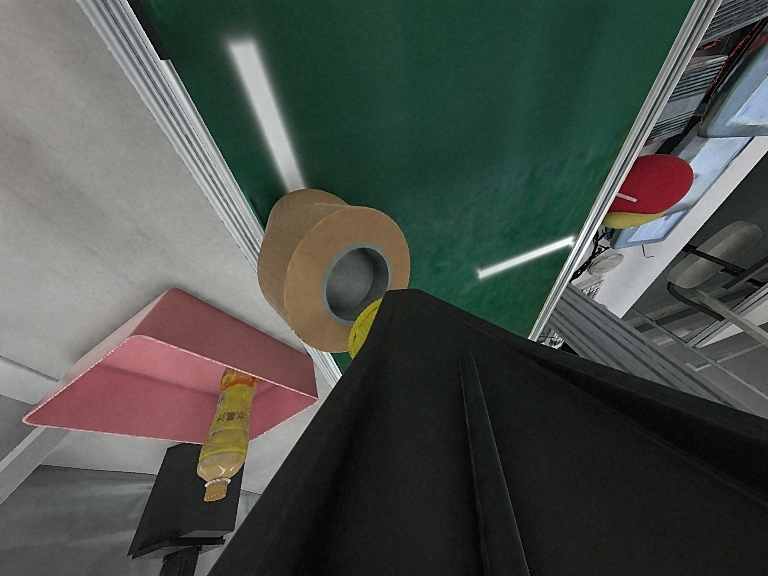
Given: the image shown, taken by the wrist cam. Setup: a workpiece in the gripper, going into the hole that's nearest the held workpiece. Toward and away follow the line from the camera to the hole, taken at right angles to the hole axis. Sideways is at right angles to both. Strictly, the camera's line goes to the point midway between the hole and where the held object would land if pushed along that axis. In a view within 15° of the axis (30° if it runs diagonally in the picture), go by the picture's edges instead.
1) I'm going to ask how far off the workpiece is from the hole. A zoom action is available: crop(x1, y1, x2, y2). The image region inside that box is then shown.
crop(270, 210, 480, 420)
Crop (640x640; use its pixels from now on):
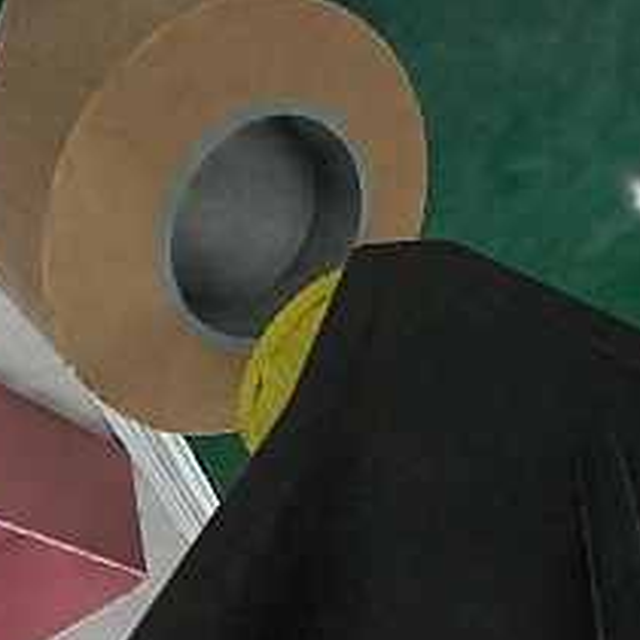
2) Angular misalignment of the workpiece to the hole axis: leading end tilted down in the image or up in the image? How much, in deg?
7 deg up
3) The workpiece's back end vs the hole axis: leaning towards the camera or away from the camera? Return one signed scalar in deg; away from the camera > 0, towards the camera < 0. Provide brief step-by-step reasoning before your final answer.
Leading end at [348, 370]
10 mm back along its center line: [396, 414]
If it were straight, that would be at [404, 406]
The difference has a component of 2.9 px towards the camera
At about 4.69 px/mm, that's 2.9 / 4.69 = 0.6 mm
Its back end leans asin(0.6 / 10) = 3° that way, so its leading end points away from the camera
Answer: -3
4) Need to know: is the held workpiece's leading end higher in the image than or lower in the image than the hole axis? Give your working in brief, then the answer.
Leading end at [348, 370], hole at [276, 230]
Gap along the axis ≈ 20.8 mm
Pushed straight in, it lands at [256, 310]
Its miss has a component of 79.8 px down in the image
Scale that way ≈ 6.79 px/mm
Offset = 79.8 / 6.79 = 11.8 mm
Answer: Lower
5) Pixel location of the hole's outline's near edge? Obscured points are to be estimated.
[192, 176]
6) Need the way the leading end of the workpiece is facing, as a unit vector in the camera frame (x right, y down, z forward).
[-0.56, -0.37, 0.74]
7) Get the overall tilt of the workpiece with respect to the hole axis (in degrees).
8
